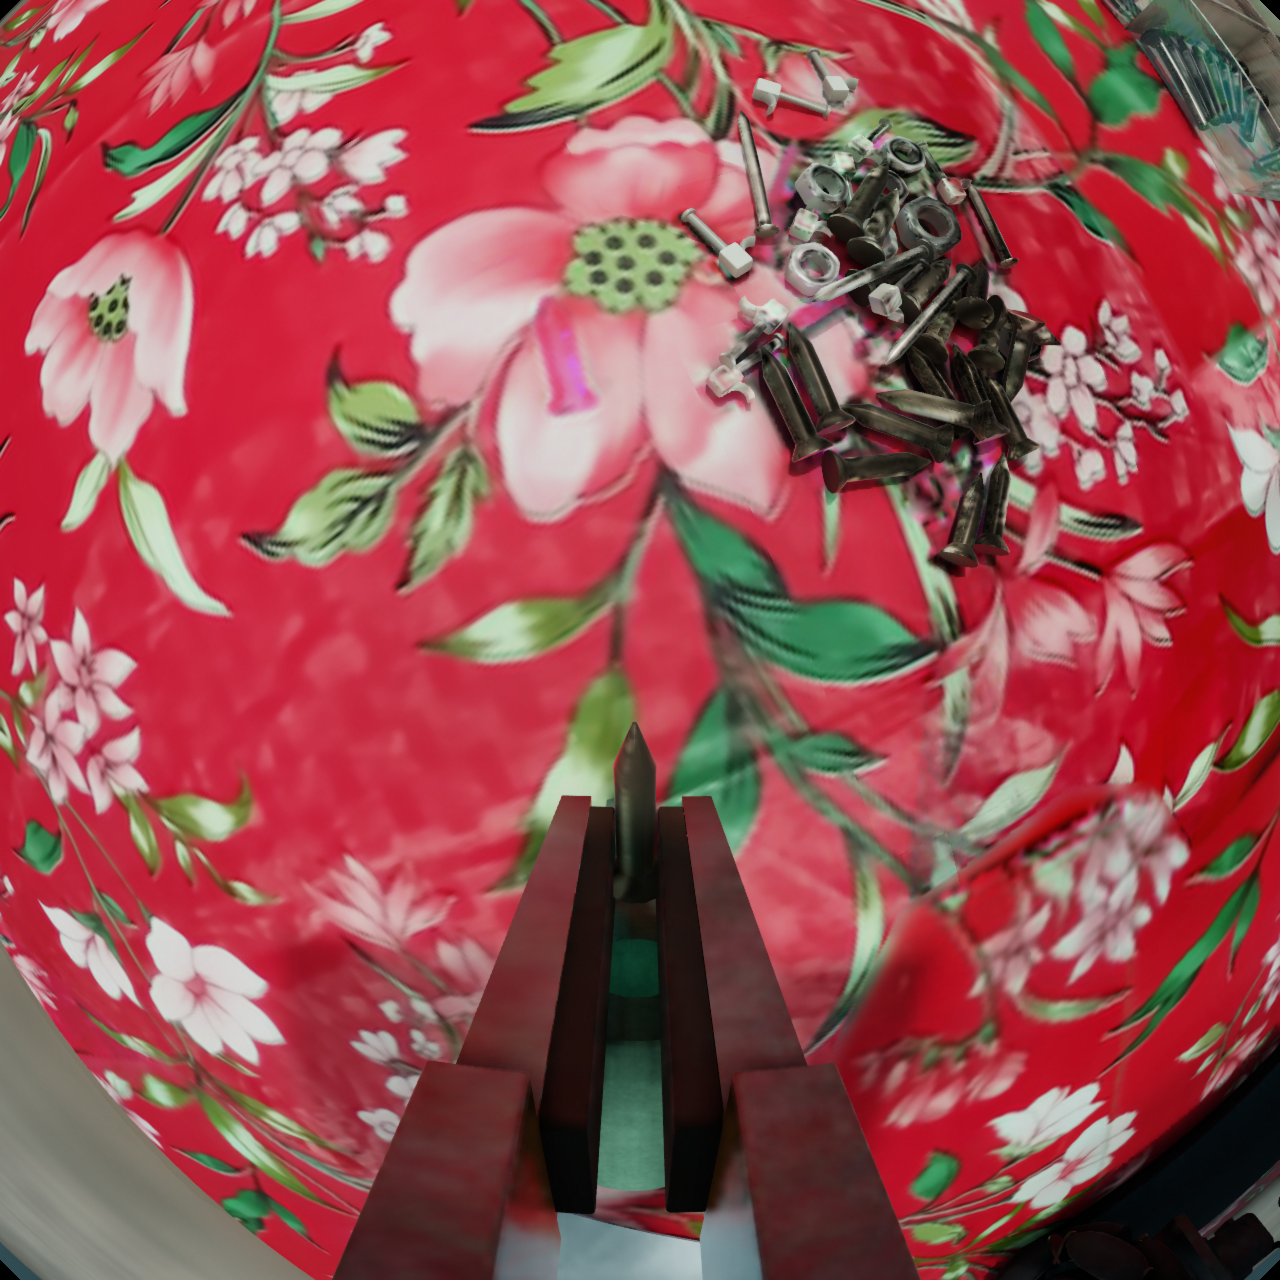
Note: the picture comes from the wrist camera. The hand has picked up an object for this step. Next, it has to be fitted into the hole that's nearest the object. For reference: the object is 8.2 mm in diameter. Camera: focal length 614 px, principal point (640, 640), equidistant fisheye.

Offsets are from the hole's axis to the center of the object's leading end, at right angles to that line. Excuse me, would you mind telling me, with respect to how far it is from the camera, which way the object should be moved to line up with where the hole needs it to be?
Nearer the camera
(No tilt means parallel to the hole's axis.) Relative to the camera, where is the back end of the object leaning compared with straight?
Toward the camera
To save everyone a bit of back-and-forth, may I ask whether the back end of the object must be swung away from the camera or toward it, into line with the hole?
Away
